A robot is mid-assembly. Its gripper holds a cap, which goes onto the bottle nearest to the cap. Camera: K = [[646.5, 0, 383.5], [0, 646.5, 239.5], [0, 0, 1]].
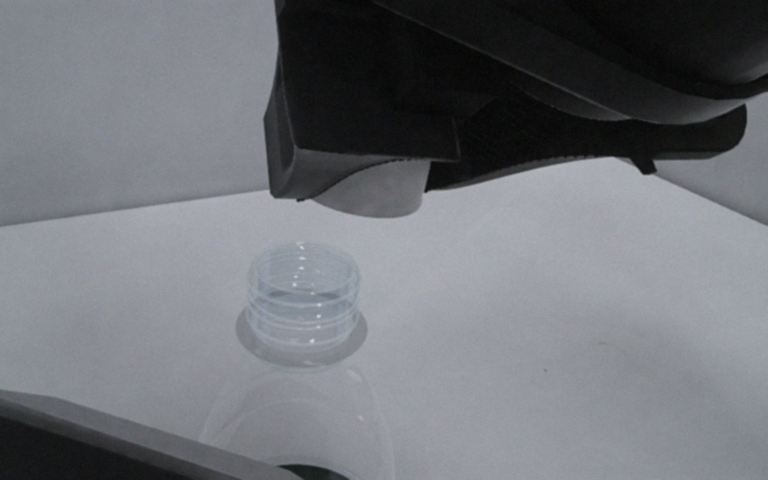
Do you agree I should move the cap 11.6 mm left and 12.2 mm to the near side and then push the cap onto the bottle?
No. Tilt the cap's tail end 6 degrees left, pivoting on its leading end. Then make that move, and push it straight on.
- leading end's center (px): [358, 189]
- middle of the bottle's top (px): [305, 264]
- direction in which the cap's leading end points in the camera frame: [-0.20, 0.88, 0.43]
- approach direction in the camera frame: [-0.10, 0.88, 0.46]
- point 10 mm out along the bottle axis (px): [306, 226]
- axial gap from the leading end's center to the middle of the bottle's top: 14.8 mm
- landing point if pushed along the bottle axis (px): [354, 242]
